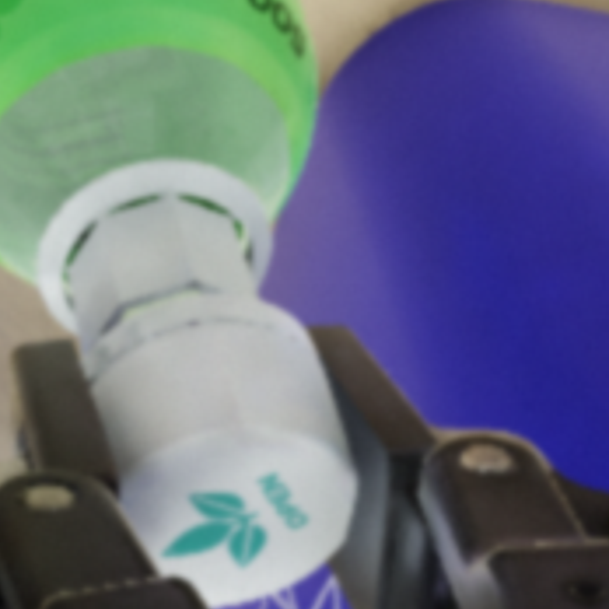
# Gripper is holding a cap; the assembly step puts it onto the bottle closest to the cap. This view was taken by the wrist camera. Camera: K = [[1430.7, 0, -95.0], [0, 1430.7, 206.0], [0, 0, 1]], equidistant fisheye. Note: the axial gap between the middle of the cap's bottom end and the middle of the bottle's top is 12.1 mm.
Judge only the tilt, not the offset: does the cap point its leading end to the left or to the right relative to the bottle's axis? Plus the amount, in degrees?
0°
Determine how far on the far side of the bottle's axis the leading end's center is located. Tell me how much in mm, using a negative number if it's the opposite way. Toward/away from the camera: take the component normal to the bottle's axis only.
-6.1
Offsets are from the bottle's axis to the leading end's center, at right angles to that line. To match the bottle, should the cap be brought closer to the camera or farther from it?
Farther
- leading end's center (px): (192, 390)
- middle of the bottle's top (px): (180, 357)
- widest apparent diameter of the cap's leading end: 256 px
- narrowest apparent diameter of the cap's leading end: 177 px
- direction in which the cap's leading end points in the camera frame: [-0.03, -0.60, 0.80]
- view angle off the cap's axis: 46°
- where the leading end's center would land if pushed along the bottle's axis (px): (174, 321)
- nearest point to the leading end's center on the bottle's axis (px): (197, 426)
